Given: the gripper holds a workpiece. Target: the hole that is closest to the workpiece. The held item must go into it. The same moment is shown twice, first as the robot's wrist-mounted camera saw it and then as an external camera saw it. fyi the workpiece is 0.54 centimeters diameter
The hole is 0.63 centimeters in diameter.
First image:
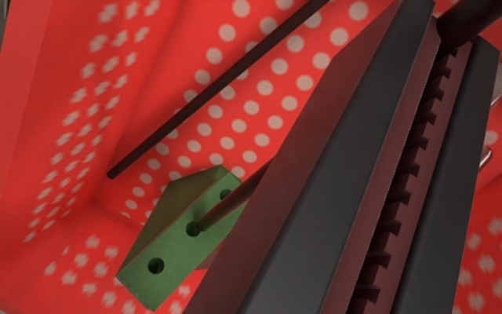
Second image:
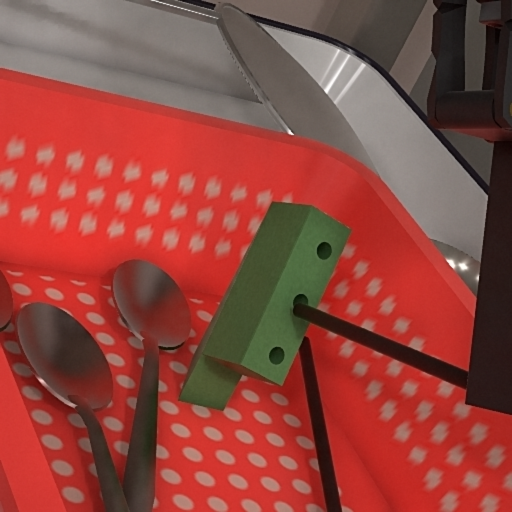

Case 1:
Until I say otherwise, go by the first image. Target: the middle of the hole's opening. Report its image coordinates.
(193, 229)
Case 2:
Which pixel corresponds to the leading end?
(201, 225)
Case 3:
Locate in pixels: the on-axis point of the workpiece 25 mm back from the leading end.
(222, 209)
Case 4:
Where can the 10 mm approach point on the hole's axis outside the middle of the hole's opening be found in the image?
(199, 226)
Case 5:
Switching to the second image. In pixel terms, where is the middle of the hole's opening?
(300, 302)
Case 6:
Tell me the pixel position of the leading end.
(299, 309)
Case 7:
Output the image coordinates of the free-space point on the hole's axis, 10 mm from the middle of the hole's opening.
(316, 306)
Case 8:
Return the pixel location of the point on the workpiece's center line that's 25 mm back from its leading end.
(338, 326)
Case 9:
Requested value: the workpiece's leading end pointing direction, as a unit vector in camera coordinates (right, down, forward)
[-0.49, -0.19, 0.85]
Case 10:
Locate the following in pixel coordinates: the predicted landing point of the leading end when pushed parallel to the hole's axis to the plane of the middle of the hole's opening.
(294, 308)
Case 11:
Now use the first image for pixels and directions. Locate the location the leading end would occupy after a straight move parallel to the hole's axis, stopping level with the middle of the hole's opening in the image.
(200, 226)
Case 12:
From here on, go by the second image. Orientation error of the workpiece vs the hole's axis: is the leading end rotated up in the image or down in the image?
Up
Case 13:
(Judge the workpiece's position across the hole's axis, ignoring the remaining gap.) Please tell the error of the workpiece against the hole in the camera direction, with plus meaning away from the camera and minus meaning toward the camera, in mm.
-1.9 mm
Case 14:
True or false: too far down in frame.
True
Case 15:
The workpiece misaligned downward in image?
Yes
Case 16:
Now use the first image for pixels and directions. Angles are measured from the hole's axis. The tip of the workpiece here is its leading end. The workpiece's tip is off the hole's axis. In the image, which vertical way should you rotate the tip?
Up
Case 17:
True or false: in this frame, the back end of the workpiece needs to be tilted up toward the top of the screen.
False
